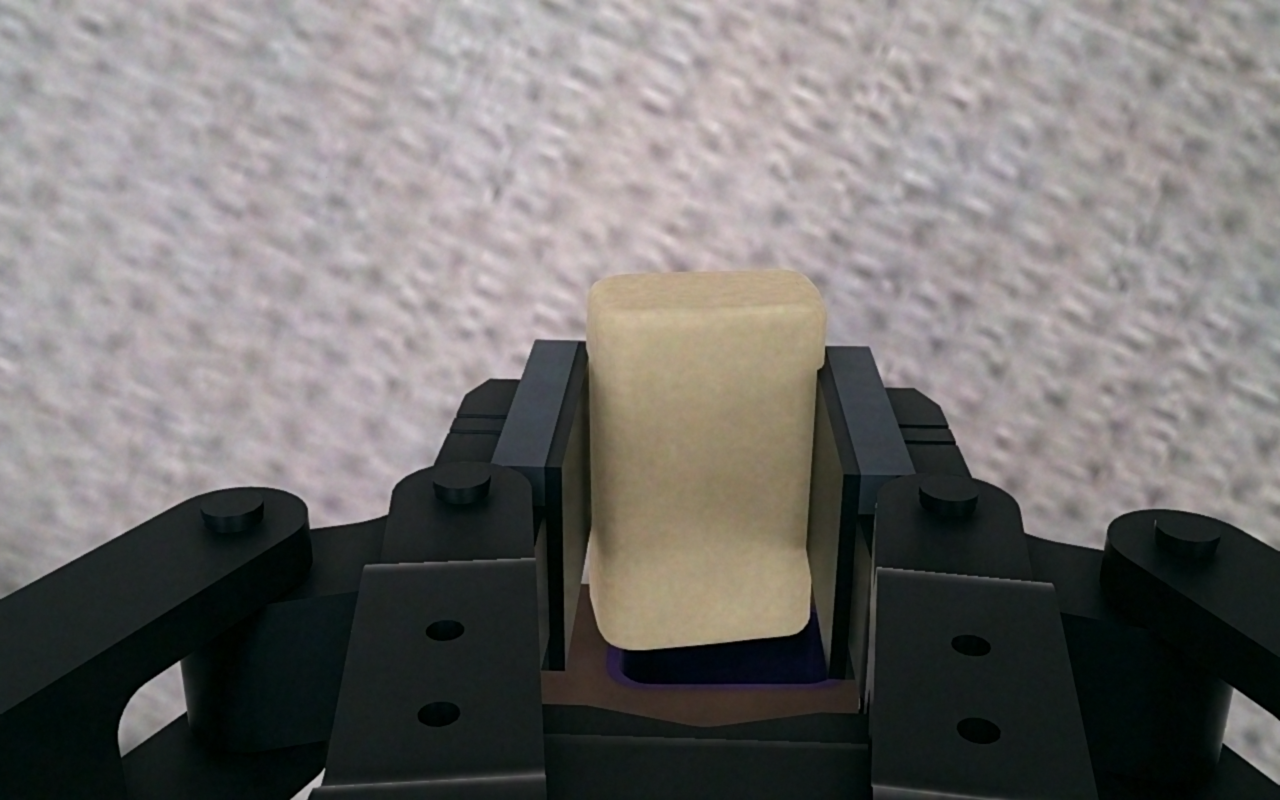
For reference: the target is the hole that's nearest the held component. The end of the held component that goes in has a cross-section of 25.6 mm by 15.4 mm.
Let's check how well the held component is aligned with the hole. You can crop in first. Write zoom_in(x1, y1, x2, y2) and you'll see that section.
zoom_in(190, 10, 980, 800)
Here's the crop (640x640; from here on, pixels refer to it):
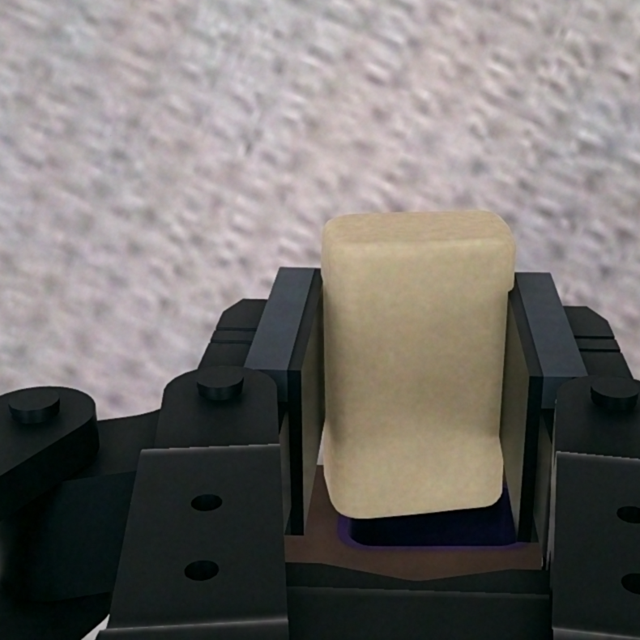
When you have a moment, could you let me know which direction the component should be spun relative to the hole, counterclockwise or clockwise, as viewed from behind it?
Clockwise
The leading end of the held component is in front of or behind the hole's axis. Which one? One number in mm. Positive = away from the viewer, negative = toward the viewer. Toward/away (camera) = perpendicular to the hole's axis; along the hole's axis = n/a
-8.9
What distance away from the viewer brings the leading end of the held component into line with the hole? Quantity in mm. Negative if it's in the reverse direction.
+8.9
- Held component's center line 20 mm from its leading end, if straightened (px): (411, 369)
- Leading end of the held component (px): (411, 489)
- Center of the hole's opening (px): (434, 514)
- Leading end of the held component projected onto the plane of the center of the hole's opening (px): (411, 546)
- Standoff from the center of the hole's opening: 10.1 mm
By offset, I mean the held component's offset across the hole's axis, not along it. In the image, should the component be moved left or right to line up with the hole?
Right
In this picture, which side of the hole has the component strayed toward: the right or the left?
It has strayed toward the left.
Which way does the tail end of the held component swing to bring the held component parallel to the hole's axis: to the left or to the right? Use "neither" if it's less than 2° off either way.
neither
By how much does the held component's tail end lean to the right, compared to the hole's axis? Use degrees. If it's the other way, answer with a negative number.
+1
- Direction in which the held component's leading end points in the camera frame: [-0.01, 0.92, 0.40]
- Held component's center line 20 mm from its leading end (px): (414, 370)
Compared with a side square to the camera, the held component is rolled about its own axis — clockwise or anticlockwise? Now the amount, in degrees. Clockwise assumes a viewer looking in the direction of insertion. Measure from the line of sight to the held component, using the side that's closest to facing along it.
12° anticlockwise
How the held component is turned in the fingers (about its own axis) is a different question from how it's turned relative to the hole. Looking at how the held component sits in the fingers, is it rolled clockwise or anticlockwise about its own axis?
Anticlockwise
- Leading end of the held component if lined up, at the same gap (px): (435, 459)
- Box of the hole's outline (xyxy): [347, 485, 524, 546]
